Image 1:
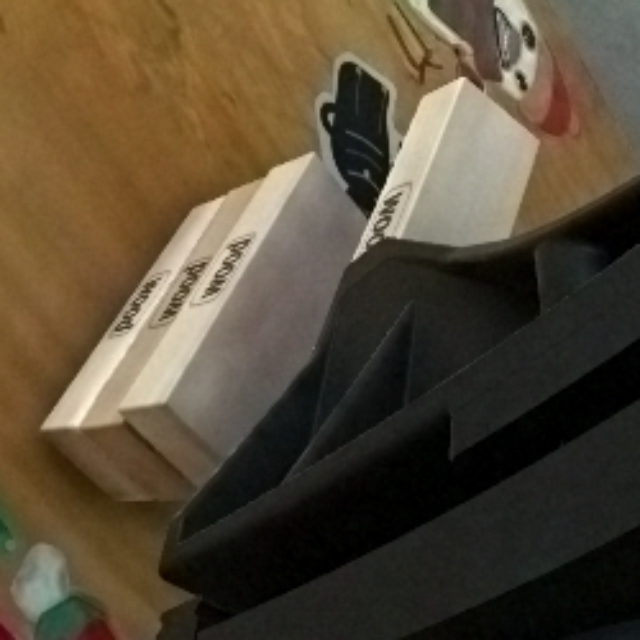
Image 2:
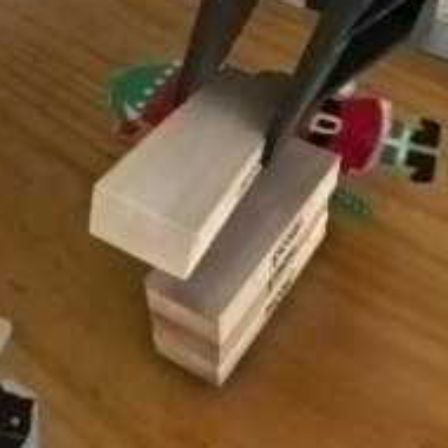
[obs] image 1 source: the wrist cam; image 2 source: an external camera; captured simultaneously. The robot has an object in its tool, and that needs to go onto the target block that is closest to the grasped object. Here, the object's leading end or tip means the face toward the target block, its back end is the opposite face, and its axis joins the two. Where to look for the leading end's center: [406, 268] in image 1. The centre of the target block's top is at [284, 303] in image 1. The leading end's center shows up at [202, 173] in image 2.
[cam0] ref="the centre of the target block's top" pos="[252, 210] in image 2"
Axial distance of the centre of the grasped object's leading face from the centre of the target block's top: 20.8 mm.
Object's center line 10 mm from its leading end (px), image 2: [211, 143]
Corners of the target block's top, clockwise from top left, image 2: [277, 128], [343, 154], [219, 322], [140, 278]
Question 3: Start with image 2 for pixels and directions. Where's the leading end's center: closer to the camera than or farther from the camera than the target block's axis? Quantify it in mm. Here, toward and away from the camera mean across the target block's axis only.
6.0 mm closer
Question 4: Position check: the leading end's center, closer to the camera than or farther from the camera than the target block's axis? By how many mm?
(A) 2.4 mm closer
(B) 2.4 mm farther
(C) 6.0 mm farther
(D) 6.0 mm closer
D
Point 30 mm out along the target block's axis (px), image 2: [256, 133]
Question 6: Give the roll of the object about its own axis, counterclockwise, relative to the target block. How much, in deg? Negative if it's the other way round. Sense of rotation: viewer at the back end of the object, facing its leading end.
10
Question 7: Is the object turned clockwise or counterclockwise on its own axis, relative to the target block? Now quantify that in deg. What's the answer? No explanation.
10 degrees counterclockwise
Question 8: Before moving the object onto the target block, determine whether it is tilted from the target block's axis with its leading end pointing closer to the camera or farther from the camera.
Closer
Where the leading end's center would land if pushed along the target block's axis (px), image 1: [330, 290]
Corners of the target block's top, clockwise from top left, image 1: [314, 147], [377, 227], [249, 489], [159, 402]
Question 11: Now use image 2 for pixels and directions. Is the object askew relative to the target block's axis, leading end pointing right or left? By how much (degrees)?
14 degrees left
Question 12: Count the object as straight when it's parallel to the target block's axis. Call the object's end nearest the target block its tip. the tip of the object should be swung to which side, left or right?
right
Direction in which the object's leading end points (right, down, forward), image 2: [-0.29, 0.82, 0.49]
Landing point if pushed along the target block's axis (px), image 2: [204, 225]
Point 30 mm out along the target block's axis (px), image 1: [399, 270]
